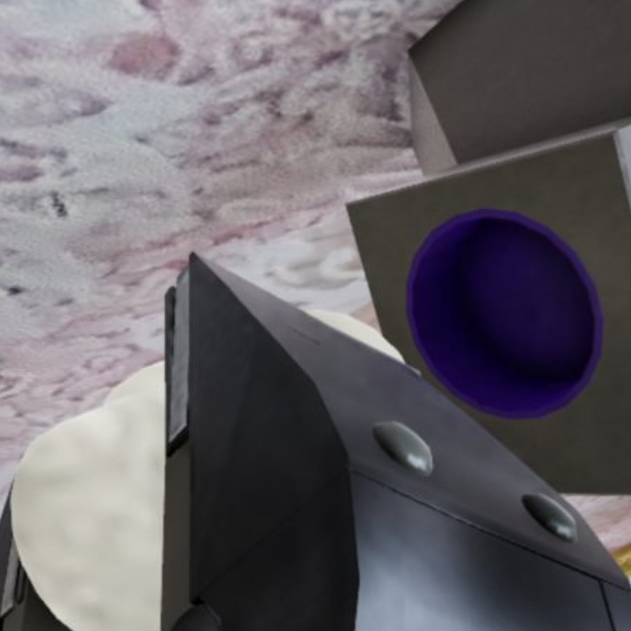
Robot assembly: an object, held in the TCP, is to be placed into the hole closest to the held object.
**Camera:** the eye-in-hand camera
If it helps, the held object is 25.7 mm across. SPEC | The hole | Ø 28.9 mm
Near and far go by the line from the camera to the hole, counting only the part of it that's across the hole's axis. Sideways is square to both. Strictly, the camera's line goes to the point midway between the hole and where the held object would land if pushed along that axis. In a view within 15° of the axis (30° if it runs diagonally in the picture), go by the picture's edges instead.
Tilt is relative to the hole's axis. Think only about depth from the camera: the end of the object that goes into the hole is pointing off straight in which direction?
Away from the camera
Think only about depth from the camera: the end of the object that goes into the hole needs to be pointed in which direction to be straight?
Toward the camera
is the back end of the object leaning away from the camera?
no
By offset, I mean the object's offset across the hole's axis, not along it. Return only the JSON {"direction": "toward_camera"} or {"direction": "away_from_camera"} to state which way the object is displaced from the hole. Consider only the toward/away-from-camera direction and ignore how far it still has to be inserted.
{"direction": "away_from_camera"}
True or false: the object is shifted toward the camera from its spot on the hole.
False
